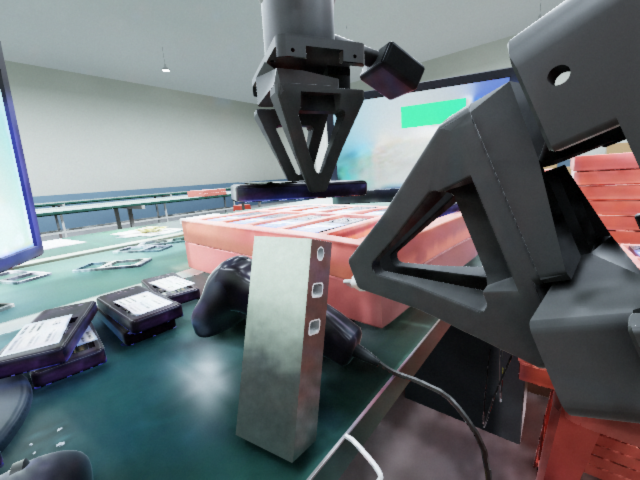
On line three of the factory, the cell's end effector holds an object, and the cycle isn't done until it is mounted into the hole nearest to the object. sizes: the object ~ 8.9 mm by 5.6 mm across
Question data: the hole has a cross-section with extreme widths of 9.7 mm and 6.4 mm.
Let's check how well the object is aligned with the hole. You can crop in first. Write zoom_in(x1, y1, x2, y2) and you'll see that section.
zoom_in(270, 220, 370, 320)
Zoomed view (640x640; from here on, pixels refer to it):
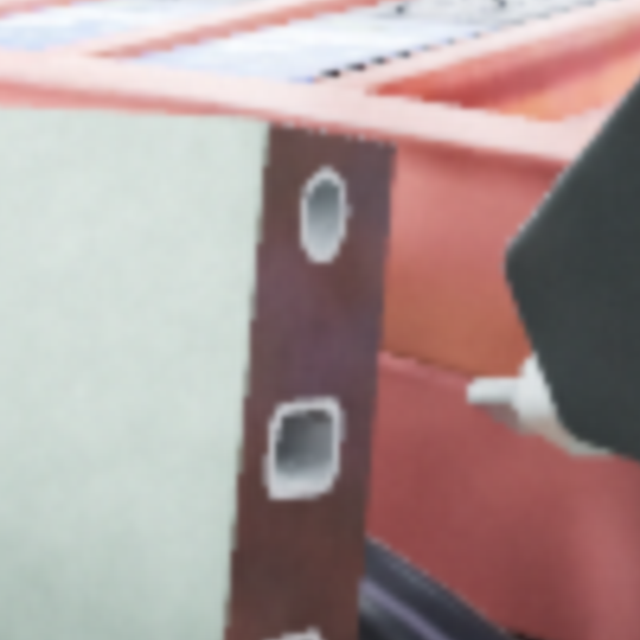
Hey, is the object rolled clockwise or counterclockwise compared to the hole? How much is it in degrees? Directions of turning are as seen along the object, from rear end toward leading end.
Clockwise, 25°
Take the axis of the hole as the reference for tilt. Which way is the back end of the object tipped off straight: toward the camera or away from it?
The back end is tipped toward the camera.
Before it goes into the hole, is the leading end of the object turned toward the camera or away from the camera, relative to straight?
away
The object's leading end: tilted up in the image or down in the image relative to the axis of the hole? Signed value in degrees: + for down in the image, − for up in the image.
6
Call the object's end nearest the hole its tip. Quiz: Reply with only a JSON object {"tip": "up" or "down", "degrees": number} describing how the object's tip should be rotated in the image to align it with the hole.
{"tip": "up", "degrees": 6}
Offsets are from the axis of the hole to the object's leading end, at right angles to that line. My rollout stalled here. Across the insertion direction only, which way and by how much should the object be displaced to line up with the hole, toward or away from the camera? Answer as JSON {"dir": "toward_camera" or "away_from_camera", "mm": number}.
{"dir": "away_from_camera", "mm": 4}
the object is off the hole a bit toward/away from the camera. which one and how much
toward, 4 mm
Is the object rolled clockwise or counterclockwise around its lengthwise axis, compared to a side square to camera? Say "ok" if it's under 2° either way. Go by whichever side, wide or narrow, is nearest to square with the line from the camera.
Clockwise
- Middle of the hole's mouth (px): (304, 448)
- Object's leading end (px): (494, 408)
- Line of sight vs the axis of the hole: 61°
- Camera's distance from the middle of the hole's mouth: 16.4 cm
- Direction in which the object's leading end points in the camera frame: [-0.67, 0.13, 0.73]
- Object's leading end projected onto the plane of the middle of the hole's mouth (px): (292, 382)
